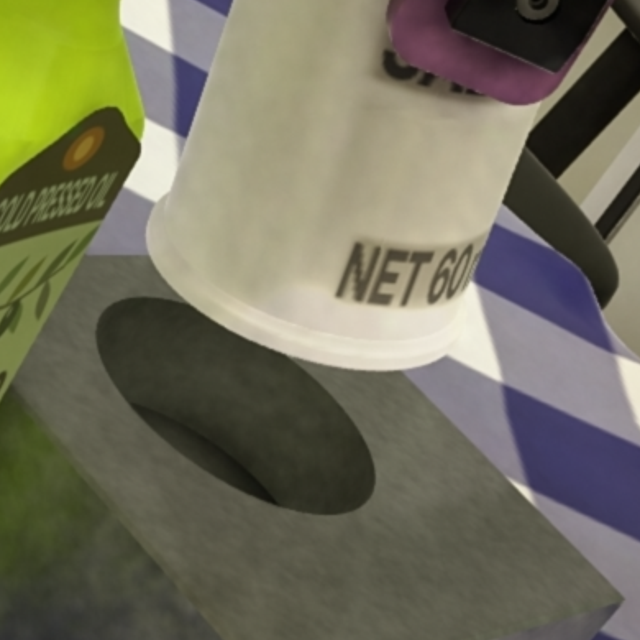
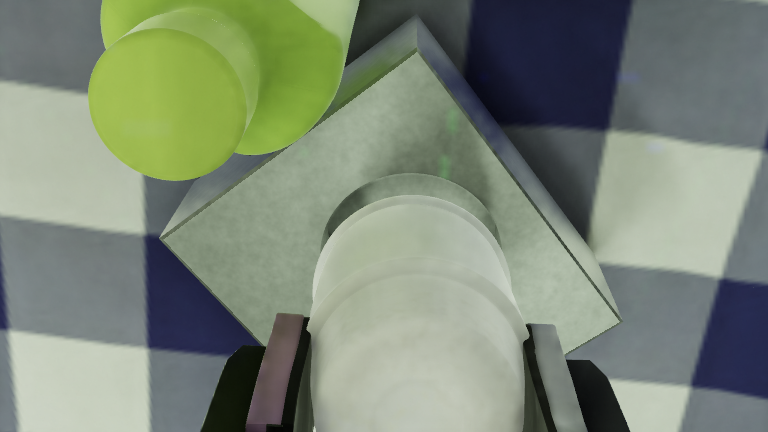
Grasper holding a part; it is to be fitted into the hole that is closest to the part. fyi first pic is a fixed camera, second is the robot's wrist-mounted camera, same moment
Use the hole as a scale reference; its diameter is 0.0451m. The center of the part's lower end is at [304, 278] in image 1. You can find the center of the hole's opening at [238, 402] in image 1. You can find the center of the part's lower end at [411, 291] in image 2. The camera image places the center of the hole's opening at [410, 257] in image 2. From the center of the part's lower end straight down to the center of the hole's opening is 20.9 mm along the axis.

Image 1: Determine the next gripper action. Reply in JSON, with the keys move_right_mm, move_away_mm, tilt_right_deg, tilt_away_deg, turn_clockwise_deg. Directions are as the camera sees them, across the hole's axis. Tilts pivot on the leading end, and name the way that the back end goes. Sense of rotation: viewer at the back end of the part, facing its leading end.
{"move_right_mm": 2.1, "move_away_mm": 0.8, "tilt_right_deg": 13, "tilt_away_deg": 5, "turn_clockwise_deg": 0}
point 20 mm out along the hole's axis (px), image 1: [314, 290]
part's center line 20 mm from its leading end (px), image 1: [352, 144]
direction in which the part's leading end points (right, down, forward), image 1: [-0.27, 0.77, 0.57]
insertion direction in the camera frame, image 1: [-0.49, 0.71, 0.51]
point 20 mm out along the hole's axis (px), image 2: [410, 298]
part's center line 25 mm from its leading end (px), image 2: [413, 326]
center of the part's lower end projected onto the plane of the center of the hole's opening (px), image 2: [411, 249]
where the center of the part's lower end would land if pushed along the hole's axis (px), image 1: [224, 395]

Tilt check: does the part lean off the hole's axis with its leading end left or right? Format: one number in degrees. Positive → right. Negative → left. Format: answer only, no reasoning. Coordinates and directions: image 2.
-1
